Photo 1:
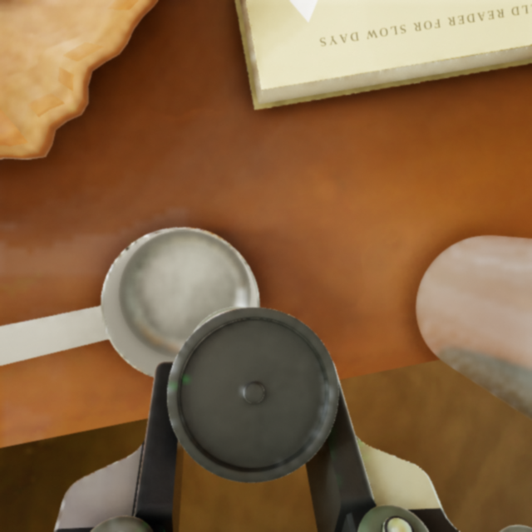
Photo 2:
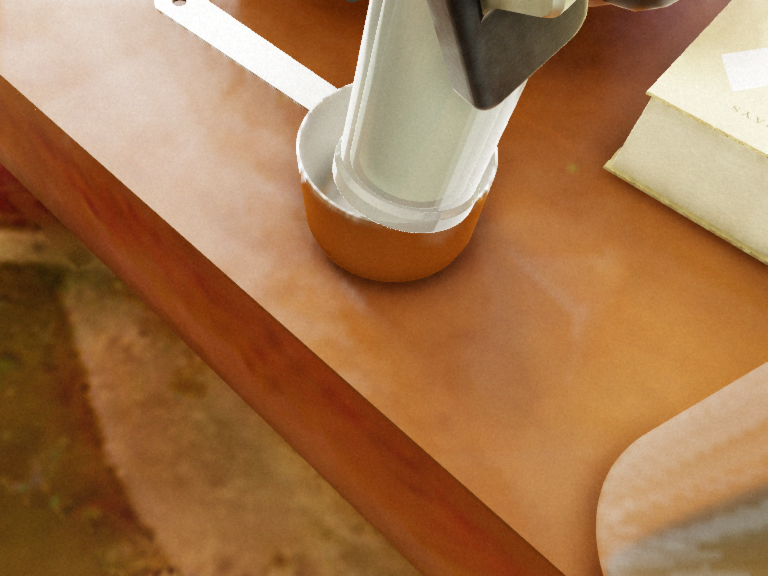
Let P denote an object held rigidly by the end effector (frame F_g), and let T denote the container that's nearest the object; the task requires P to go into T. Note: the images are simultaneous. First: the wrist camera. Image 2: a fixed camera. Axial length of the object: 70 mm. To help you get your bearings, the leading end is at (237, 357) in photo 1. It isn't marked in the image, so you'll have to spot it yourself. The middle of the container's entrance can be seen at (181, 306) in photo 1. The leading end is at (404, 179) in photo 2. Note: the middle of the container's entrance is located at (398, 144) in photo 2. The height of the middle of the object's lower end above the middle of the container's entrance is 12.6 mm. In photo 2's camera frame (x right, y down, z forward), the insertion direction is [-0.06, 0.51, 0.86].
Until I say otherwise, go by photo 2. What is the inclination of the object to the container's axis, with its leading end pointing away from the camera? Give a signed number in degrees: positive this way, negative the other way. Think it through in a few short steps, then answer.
If it were straight, the object would be seen about 42° from end-on
It's seen about 51° from end-on
Its tail end leans 51 - 42 = 9° away from the camera, so its leading end points toward the camera
Answer: -9
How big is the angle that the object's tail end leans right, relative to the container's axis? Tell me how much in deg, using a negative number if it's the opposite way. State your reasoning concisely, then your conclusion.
Leading end at (404, 179)
20 mm back along its center line: (429, 104)
If it were straight, that would be at (413, 110)
The difference has a component of 15.1 px right
At about 5.08 px/mm, that's 15.1 / 5.08 = 3.0 mm
Its tail end leans asin(3.0 / 20) = 9° that way, so its leading end points left
Answer: +9
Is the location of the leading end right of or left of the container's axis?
right
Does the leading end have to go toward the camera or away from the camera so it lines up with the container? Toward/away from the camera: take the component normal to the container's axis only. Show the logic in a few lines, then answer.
Leading end at (404, 179), container at (398, 144)
Gap along the axis ≈ 12.6 mm
Pushed straight in, it lands at (399, 214)
Its miss has a component of 69.6 px toward the camera
Scale that way ≈ 2.92 px/mm
Offset = 69.6 / 2.92 = 23.8 mm
Answer: away
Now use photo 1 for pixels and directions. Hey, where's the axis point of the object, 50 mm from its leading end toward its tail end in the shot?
(247, 378)
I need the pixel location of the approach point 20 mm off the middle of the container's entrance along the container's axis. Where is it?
(176, 318)
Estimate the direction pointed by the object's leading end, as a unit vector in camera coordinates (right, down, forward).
[-0.10, 0.09, 0.99]
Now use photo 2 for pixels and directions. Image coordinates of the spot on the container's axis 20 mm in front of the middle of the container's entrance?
(404, 82)
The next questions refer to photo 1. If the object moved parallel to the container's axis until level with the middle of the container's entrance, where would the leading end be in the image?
(235, 346)
